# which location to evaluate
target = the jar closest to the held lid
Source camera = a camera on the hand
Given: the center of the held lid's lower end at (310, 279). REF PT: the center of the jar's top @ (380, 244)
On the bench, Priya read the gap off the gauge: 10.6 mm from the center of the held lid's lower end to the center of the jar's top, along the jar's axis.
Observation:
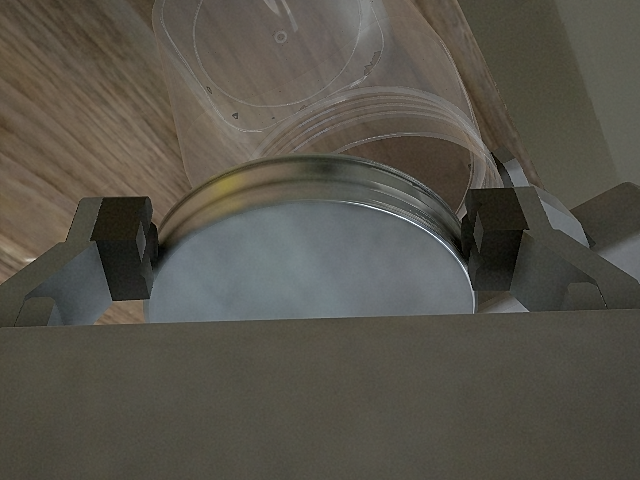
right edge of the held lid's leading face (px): (469, 242)
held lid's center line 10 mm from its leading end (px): (311, 308)
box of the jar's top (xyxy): [246, 131, 506, 335]
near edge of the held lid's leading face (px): (255, 157)
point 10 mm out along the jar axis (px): (391, 269)
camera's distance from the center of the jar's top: 20.6 cm
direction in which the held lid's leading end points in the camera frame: [-0.02, -0.69, 0.72]
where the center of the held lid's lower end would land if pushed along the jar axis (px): (300, 251)

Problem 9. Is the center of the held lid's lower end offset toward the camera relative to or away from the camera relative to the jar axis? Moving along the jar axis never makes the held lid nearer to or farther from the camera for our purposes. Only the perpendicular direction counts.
toward

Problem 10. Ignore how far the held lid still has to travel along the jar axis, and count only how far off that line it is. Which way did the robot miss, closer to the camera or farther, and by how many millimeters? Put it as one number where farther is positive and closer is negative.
-10 mm

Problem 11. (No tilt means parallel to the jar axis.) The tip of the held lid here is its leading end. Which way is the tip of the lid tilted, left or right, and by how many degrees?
Right, 13 degrees

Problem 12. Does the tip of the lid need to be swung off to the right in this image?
No.
